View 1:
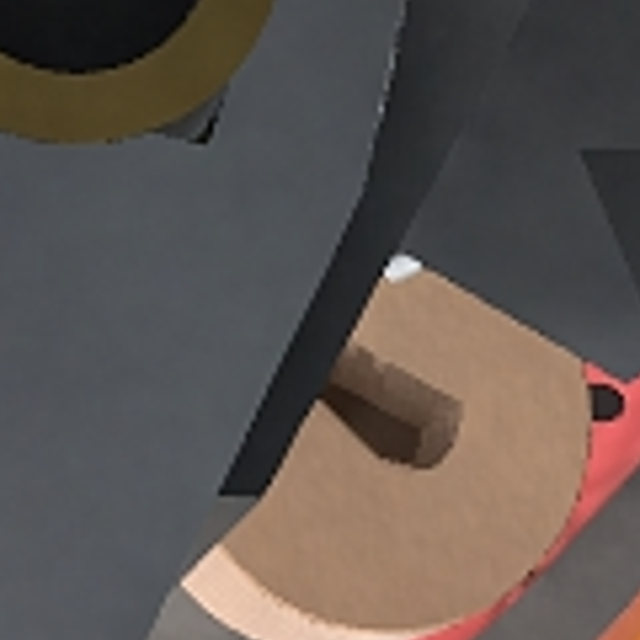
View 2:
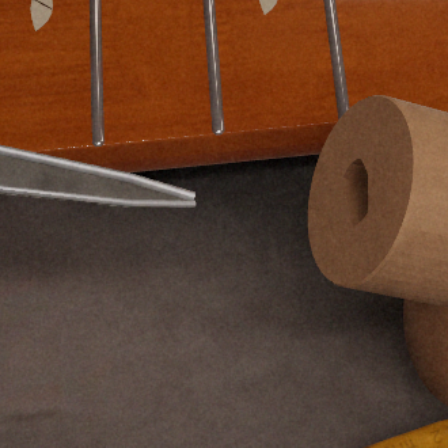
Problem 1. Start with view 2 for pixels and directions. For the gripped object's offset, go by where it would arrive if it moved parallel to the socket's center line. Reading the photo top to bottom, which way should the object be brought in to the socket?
Toward the top
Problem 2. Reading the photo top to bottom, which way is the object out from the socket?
Toward the bottom
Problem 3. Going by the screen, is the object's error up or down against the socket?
The error is down on the screen.
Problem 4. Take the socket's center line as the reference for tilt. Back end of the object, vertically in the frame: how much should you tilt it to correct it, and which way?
2°, up
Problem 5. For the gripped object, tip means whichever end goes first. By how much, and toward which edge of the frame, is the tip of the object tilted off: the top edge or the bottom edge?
2° toward the top edge
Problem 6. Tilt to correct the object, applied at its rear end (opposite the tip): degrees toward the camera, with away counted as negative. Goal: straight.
2°
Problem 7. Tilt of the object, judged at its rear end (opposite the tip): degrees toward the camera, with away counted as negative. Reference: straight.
-2°
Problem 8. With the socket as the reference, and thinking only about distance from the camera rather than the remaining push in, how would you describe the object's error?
Closer to the camera than the target
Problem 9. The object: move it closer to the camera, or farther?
Farther
